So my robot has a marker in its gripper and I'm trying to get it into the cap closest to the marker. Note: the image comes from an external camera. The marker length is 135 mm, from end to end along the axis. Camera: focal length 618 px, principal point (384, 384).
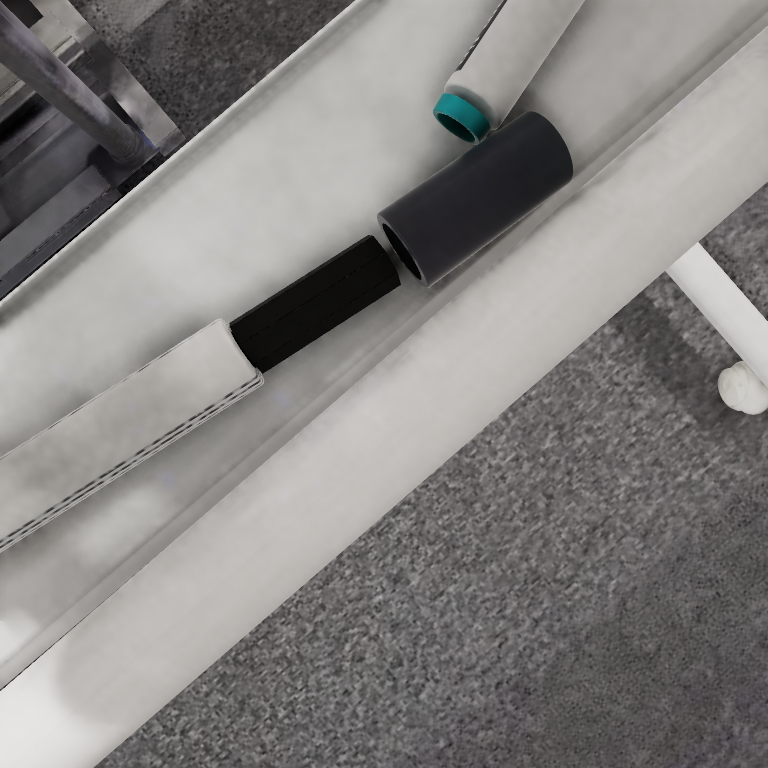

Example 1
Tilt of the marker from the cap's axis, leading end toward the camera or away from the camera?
Away
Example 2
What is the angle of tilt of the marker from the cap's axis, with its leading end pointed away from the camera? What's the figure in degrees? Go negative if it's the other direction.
3.2
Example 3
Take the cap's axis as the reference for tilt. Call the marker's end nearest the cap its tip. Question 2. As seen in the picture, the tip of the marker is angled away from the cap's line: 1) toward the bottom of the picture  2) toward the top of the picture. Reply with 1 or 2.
1
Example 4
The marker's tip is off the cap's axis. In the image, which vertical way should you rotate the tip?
Up
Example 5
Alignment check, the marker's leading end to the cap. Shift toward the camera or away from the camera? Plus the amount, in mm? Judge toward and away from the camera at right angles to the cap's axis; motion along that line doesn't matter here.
Toward, 3.6 mm
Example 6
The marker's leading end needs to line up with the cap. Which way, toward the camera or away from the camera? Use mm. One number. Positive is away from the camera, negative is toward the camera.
-3.6
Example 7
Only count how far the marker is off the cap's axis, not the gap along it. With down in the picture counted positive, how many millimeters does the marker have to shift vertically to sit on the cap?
0.8 mm
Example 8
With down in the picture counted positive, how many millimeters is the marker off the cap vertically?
-0.8 mm
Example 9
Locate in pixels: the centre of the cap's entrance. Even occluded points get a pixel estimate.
(403, 250)
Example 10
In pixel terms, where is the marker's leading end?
(384, 259)
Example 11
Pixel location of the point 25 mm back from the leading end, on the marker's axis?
(293, 318)
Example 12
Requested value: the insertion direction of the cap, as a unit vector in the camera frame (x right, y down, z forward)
[0.81, -0.58, 0.00]
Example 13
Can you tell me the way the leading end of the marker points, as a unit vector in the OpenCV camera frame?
[0.83, -0.55, 0.07]
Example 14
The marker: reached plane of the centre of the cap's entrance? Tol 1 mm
No
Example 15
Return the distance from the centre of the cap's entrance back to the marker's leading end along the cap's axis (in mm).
4.1 mm
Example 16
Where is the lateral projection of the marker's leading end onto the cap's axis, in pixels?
(388, 261)
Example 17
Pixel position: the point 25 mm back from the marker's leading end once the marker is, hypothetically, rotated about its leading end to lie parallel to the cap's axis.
(296, 322)
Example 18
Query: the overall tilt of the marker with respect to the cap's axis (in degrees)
4.3 degrees
